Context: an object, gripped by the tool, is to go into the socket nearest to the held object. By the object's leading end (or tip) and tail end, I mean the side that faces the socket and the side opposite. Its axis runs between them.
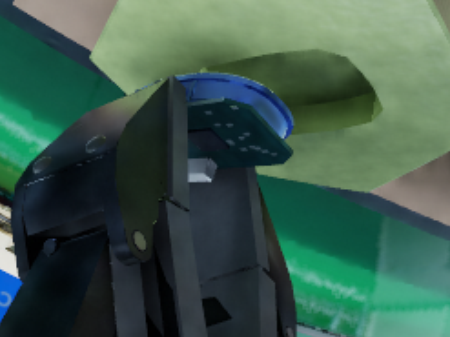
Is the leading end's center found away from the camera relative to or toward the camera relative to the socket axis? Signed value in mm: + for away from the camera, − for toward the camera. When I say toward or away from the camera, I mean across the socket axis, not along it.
7.4

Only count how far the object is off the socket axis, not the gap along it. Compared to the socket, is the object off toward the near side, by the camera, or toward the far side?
Toward the far side, 7.4 mm.

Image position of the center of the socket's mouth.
[281, 98]

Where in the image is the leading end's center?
[209, 107]

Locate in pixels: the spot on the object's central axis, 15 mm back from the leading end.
[192, 153]

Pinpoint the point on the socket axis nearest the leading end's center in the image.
[277, 113]

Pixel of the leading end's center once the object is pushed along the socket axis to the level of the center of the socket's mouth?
[214, 93]
